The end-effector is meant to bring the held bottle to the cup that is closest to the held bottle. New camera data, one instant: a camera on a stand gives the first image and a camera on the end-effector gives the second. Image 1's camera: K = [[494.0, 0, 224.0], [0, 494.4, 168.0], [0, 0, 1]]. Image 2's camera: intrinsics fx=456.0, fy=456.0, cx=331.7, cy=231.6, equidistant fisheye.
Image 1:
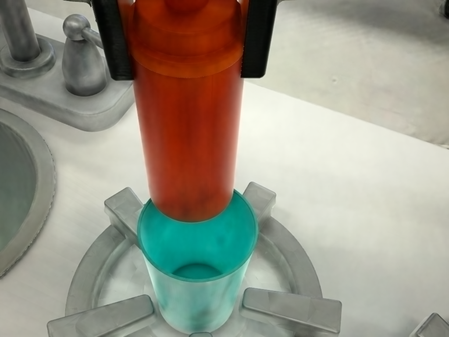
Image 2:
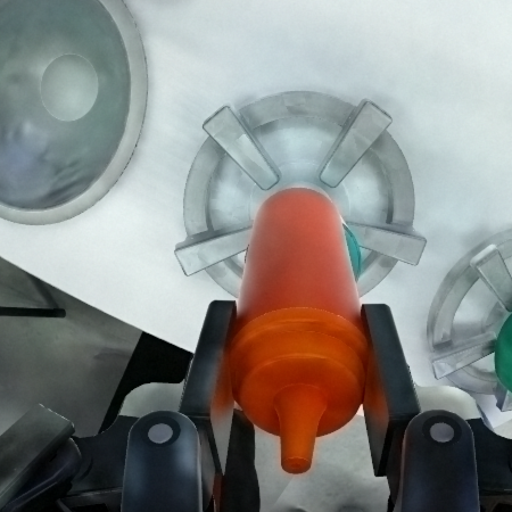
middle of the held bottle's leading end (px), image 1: (191,189)
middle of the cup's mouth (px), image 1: (197,225)
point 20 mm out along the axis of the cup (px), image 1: (198,196)
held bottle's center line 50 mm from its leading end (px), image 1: (193,102)
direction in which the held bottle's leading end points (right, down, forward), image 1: [-0.06, 0.62, 0.78]
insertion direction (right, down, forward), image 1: [-0.05, 0.63, 0.78]
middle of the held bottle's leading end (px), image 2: (297,229)
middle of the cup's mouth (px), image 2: (303,265)
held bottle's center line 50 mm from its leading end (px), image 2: (303,289)
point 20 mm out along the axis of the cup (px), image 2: (305,288)
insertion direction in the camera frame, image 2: [-0.09, -0.35, 0.93]
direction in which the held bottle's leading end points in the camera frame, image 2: [-0.10, -0.35, 0.93]
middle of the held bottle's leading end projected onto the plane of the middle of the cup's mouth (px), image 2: (297,227)
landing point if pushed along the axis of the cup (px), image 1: (191,192)
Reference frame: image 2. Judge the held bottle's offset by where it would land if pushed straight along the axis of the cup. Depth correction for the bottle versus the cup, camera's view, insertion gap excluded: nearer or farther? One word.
farther
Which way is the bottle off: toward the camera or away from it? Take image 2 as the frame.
Toward the camera, 16.9 mm.
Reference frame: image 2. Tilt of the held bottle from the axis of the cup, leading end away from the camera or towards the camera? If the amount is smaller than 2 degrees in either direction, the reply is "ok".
ok
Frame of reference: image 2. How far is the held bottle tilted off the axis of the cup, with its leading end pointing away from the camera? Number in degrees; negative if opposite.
-1
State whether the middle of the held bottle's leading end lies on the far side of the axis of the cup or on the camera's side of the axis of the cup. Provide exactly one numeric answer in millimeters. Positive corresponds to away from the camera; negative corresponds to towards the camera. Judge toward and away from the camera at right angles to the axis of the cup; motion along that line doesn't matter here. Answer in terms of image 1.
16.7
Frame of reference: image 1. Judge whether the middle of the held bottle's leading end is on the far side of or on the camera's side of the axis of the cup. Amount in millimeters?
far side, 16.7 mm
